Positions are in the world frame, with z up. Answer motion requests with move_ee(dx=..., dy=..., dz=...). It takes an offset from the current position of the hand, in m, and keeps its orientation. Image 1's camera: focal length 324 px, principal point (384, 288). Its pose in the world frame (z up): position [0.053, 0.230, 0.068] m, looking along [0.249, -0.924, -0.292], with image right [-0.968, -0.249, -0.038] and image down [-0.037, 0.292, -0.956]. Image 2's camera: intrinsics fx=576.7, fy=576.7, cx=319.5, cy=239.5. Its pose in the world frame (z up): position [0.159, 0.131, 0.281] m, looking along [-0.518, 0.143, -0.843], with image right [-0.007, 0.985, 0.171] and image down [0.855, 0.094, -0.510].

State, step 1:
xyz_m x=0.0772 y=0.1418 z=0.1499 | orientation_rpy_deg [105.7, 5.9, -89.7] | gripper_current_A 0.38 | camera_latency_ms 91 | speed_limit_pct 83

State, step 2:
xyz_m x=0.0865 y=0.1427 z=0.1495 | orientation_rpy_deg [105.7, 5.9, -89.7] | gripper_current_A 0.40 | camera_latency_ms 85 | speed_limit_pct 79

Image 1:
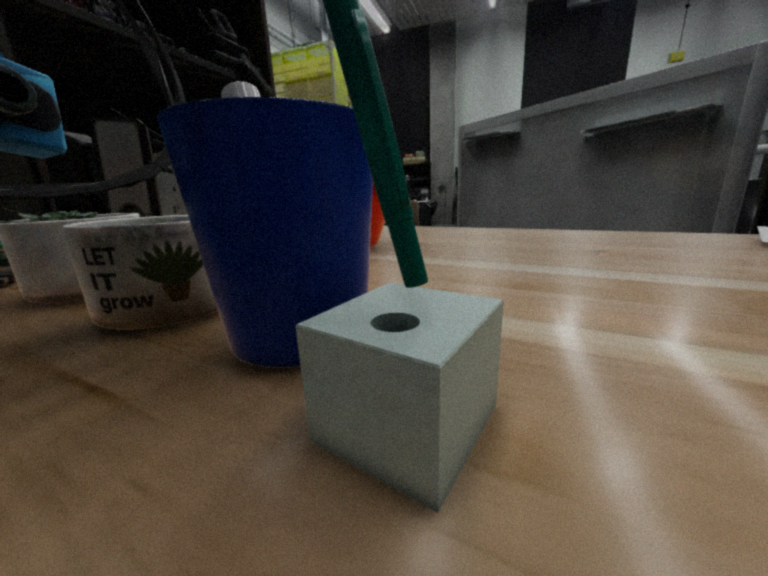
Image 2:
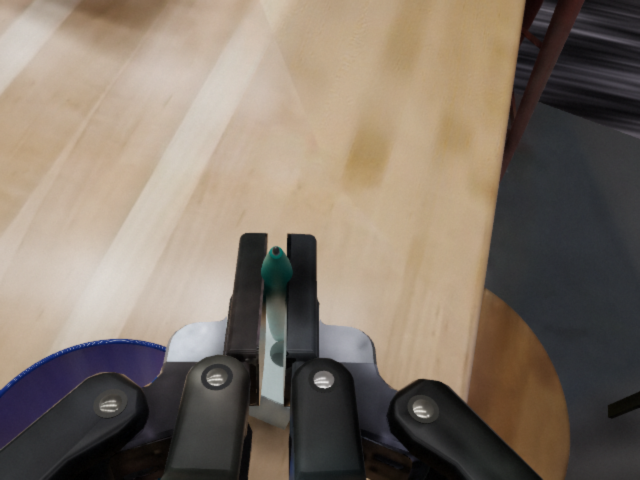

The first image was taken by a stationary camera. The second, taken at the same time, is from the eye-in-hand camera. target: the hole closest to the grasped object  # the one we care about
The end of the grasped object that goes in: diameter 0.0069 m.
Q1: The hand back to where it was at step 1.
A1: move_ee(dx=-0.0093, dy=-0.0009, dz=0.0004)

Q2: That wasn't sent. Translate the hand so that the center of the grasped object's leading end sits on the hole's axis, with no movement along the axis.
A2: move_ee(dx=0.0051, dy=0.0033, dz=0.0000)
